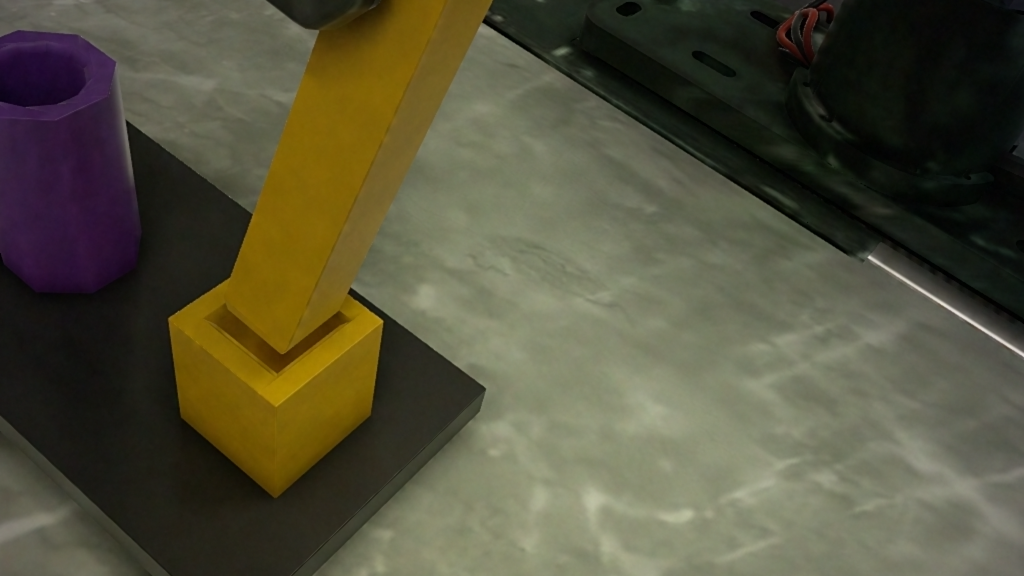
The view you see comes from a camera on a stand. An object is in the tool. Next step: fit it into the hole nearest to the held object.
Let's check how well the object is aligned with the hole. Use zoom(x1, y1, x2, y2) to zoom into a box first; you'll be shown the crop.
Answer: zoom(80, 100, 480, 500)
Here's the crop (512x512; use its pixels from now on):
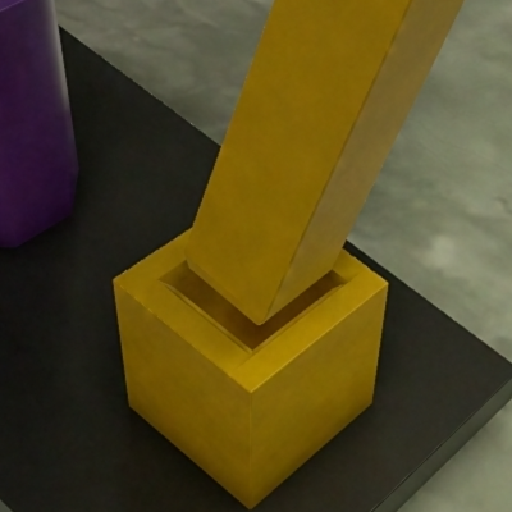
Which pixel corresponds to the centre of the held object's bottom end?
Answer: (253, 274)
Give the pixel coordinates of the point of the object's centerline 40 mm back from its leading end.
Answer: (348, 54)
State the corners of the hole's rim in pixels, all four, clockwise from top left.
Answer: (162, 279), (256, 215), (343, 281), (251, 352)
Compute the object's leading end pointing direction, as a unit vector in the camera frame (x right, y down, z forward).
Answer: [-0.43, 0.63, 0.65]
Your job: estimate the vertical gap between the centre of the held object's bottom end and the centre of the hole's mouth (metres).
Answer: 0.0040 m
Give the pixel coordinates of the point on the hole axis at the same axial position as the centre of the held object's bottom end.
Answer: (254, 262)
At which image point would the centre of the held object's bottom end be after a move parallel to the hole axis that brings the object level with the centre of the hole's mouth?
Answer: (253, 293)
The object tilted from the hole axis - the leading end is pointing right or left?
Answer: Left
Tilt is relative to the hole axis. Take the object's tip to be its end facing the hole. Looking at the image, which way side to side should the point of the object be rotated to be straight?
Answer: Right
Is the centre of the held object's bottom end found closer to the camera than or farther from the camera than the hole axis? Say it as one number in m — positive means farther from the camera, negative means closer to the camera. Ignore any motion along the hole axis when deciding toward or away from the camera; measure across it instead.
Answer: -0.0022
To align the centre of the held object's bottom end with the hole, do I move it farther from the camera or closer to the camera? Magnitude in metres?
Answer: Farther, 0.0022 m
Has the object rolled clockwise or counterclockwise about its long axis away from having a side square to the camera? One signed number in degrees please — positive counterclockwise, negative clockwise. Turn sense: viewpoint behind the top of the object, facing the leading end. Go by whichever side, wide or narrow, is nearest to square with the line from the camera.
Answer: -24
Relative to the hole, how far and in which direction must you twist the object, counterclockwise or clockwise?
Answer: Twist it 5° clockwise.
